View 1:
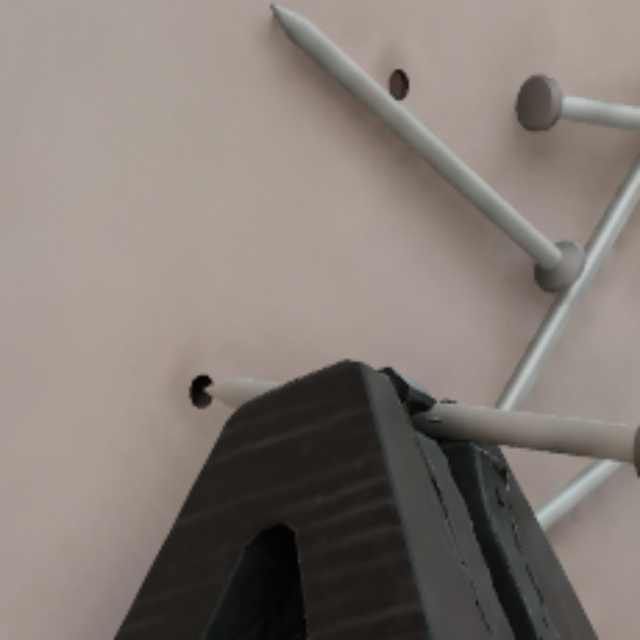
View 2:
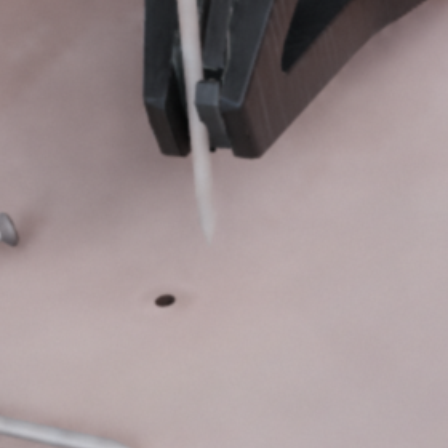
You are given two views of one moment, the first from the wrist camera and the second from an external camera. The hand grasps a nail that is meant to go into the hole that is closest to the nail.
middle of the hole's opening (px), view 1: (202, 391)
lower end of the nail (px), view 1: (206, 389)
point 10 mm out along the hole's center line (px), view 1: (305, 403)
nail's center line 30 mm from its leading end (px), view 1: (552, 434)
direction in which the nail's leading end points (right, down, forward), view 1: [-0.62, -0.02, 0.79]
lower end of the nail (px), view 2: (209, 245)
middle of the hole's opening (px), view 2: (165, 300)
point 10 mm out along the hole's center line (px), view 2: (149, 230)
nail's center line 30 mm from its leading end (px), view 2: (187, 4)
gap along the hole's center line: 7 mm
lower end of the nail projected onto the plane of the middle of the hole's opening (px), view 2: (219, 295)
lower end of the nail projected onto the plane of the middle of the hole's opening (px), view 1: (135, 381)

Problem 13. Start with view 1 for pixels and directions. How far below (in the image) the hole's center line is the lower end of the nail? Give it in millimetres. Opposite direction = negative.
0

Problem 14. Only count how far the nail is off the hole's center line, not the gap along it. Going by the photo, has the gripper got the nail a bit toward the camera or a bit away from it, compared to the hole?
A bit toward the camera, 6 mm.

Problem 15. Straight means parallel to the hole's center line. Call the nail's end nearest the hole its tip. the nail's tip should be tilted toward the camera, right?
yes

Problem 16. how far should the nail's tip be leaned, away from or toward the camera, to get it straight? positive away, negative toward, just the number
-5°
